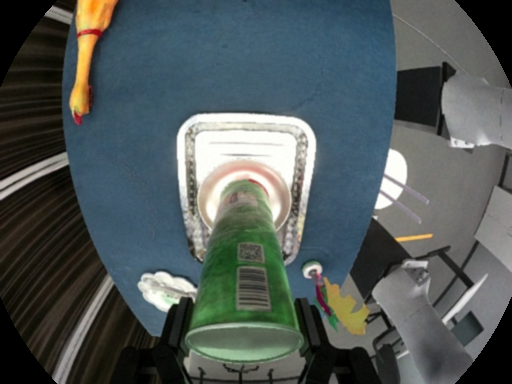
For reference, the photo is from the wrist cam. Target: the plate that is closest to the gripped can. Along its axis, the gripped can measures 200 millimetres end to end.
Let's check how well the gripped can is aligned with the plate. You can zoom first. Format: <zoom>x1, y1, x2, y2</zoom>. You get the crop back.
<zoom>80, 74, 390, 384</zoom>
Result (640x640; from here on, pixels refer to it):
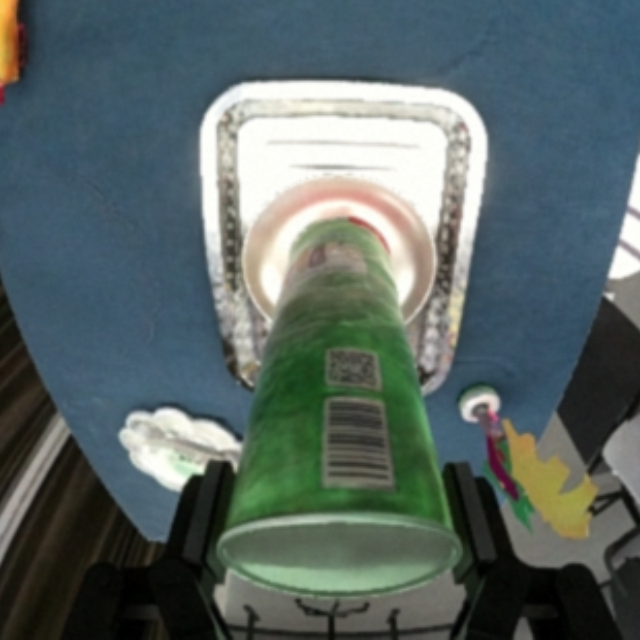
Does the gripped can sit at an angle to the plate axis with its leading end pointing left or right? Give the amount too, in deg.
0 degrees
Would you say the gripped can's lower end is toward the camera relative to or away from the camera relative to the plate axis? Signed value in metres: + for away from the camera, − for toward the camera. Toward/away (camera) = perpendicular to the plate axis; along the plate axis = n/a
-0.008
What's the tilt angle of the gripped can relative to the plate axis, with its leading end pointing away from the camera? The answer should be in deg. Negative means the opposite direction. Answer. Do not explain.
0
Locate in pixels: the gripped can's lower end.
[339, 263]
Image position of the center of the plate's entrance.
[339, 271]
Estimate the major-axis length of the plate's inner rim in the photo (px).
188 px
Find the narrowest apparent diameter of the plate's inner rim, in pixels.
168 px
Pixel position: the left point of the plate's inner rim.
[244, 269]
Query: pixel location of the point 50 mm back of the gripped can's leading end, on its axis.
[339, 301]
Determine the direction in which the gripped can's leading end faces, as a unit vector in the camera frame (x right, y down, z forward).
[-0.05, -0.39, 0.92]
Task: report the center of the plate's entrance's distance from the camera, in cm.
27.5 cm
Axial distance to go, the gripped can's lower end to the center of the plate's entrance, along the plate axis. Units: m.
Unclear at this size: about 0.000 to 0.011 m. A closer look would help.
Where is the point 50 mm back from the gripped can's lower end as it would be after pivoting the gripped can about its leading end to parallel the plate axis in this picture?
[339, 302]
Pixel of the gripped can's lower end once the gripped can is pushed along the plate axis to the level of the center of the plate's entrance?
[339, 261]
